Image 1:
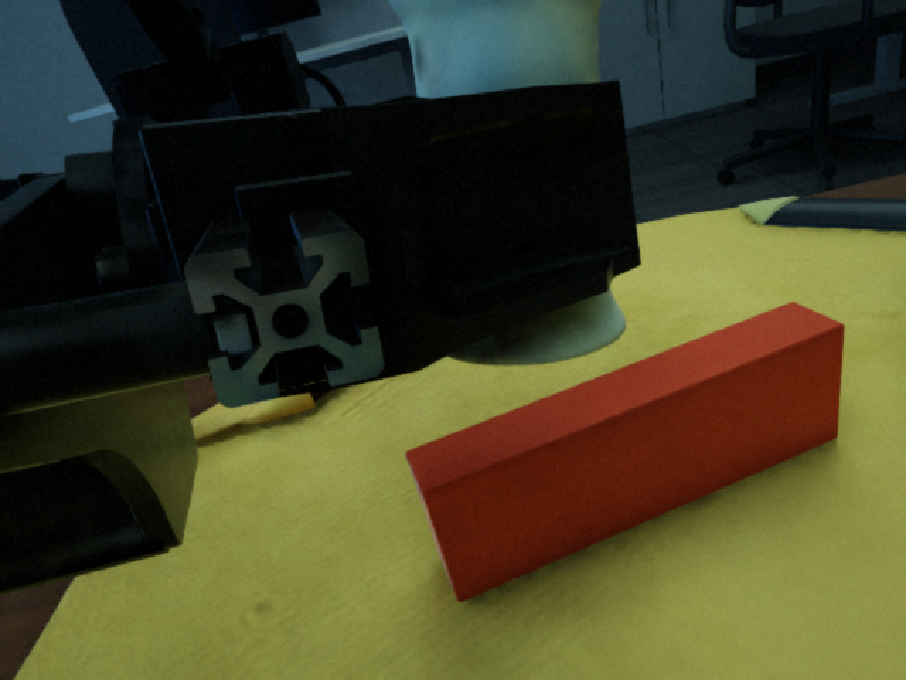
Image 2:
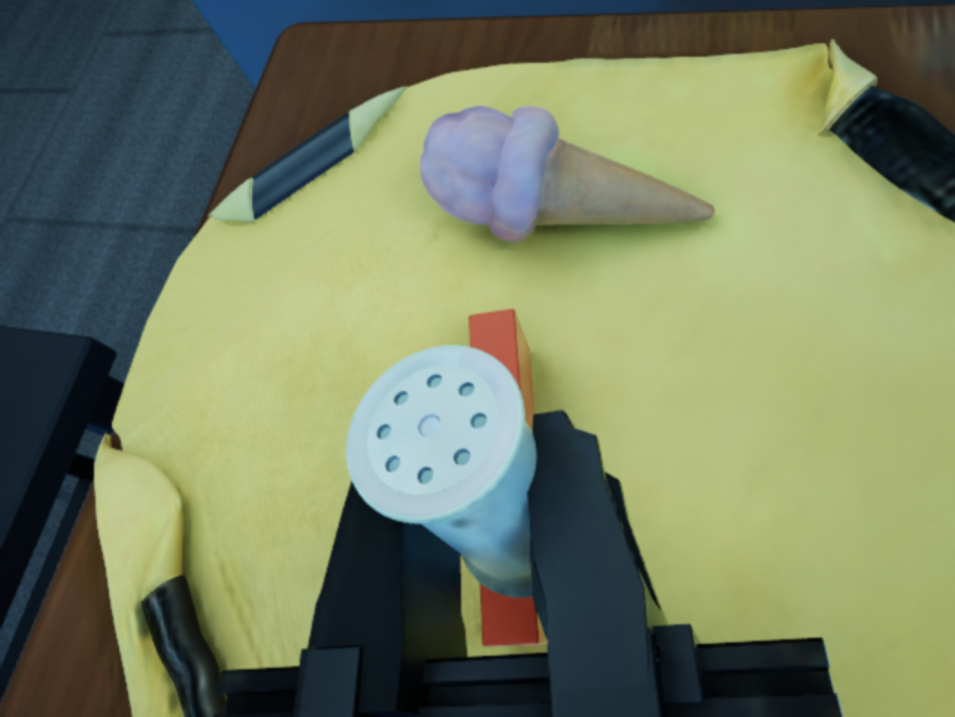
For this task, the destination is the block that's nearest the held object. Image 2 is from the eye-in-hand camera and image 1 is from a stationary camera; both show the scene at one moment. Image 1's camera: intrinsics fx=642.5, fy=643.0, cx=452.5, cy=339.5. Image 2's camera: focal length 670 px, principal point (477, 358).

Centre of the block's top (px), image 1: (627, 386)
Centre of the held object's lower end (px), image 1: (526, 333)
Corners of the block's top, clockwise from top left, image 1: (402, 450), (793, 299), (847, 323), (421, 493)
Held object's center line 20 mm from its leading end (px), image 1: (516, 202)
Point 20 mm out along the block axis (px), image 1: (616, 291)
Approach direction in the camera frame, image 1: [0.22, 0.86, 0.46]
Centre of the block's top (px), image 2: (499, 461)
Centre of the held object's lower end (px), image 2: (525, 525)
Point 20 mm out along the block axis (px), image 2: (482, 439)
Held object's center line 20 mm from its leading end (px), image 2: (494, 492)
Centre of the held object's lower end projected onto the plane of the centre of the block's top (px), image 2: (541, 540)
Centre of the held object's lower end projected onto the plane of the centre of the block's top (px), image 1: (550, 451)

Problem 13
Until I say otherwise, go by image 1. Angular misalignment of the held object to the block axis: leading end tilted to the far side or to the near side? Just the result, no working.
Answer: Near side

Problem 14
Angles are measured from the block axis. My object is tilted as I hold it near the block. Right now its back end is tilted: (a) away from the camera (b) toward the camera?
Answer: a

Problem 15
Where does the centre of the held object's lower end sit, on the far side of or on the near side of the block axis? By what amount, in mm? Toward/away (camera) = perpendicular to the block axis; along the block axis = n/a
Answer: Near side, 16.6 mm

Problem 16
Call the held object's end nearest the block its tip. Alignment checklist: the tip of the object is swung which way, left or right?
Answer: left

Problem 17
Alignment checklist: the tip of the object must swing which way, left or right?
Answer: right
